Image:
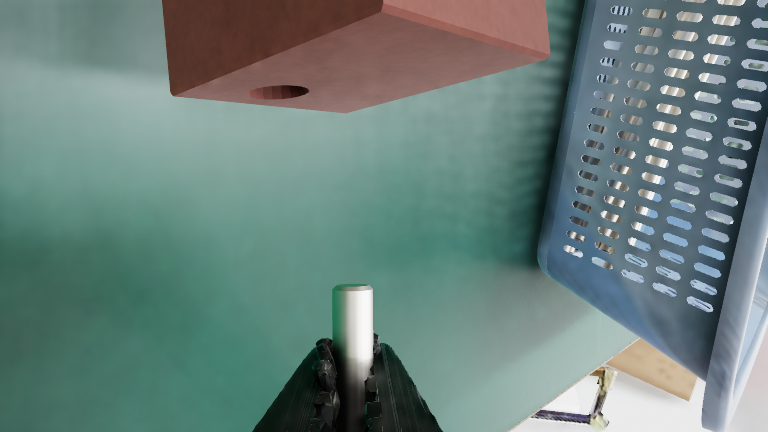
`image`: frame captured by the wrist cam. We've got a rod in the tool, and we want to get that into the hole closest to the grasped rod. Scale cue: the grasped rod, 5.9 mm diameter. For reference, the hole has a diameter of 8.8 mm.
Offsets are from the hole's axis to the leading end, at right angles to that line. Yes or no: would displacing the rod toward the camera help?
Yes
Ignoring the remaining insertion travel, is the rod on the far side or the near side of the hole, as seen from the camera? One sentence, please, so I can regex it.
It is on the far side.
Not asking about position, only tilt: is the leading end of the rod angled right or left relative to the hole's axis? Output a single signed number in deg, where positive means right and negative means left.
5
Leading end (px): [352, 285]
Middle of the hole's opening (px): [278, 92]
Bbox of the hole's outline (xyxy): [247, 85, 308, 99]
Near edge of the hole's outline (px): [276, 85]
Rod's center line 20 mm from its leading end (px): [353, 421]
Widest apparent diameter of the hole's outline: 62 px
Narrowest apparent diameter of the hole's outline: 14 px
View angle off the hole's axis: 77°
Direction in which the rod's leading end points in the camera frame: [-0.01, -1.00, 0.02]
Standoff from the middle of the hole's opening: 29 mm
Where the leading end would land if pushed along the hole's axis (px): [334, 91]
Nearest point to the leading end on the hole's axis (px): [296, 292]
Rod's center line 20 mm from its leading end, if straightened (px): [365, 420]
